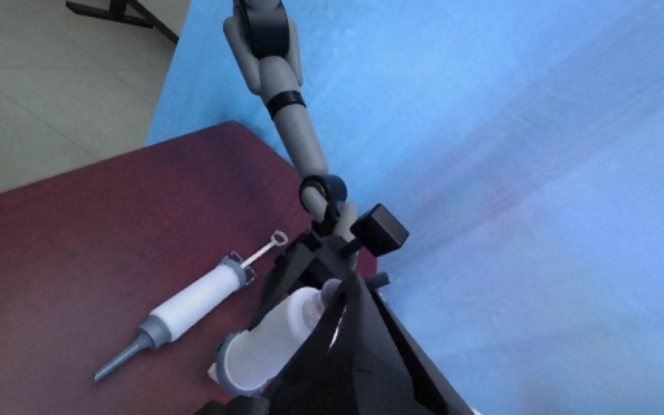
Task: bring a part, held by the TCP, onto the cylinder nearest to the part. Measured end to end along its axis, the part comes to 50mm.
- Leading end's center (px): (335, 296)
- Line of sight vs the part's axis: 37 degrees
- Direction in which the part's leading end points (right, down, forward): [-0.56, 0.47, 0.68]

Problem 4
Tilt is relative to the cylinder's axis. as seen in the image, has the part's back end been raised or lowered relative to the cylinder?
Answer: it's been lowered.

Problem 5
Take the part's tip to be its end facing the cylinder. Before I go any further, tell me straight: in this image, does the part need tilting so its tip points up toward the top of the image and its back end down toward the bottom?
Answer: No

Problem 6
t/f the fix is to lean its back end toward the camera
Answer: false
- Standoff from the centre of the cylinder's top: 9.9 mm
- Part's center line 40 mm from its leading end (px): (377, 280)
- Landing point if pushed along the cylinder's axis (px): (326, 302)
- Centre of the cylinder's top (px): (328, 307)
